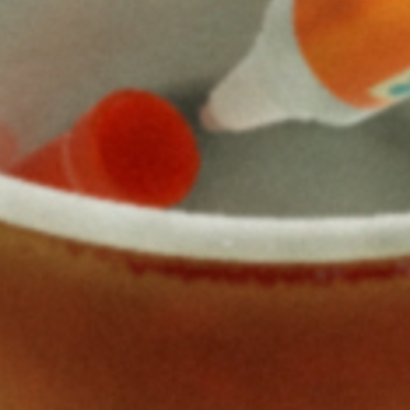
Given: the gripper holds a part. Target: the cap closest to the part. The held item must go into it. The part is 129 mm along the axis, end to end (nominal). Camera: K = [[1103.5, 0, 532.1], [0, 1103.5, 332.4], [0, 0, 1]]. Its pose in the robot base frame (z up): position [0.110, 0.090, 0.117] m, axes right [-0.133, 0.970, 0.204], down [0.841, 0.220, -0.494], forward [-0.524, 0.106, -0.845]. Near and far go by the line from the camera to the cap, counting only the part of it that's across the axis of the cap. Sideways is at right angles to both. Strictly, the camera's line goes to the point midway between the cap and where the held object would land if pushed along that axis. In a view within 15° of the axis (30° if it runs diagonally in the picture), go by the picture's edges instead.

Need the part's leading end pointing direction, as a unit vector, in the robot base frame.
[-0.11, -0.60, -0.79]
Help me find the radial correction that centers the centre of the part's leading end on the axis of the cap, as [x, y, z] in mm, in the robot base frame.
[7.8, -4.4, 2.5]
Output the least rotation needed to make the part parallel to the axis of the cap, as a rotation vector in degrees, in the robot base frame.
[-3, 1, 0]
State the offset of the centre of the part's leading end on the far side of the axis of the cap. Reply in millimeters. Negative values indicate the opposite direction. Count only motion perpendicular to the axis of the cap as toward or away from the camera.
+9.3
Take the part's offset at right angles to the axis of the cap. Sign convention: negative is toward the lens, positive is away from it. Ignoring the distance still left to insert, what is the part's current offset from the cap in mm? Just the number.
9.3
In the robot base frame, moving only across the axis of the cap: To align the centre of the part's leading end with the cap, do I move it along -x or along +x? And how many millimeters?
7.8 mm +x
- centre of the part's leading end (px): (209, 120)
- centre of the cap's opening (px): (145, 148)
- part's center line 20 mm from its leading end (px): (299, 69)
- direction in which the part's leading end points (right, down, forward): [-0.73, 0.17, 0.66]
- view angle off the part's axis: 37°
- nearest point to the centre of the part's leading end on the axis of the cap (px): (154, 144)
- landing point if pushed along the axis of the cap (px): (200, 124)
